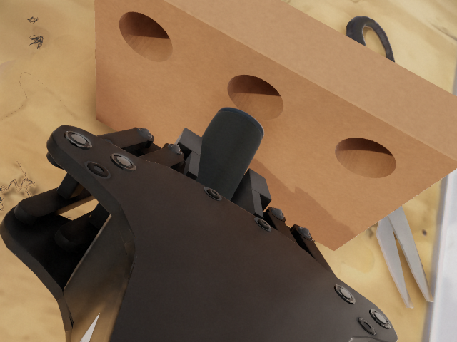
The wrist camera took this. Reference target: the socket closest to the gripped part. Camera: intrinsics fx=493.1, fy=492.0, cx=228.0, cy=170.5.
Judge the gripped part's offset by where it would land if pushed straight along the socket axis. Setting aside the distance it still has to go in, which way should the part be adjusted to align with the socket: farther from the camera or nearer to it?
Nearer
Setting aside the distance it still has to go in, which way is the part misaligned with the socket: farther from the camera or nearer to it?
Farther
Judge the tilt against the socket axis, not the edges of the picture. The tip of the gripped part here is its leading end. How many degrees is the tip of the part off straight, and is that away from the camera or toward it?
8°, toward the camera
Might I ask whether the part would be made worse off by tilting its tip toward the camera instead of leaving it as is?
Yes
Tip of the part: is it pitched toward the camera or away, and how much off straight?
Toward, 8°
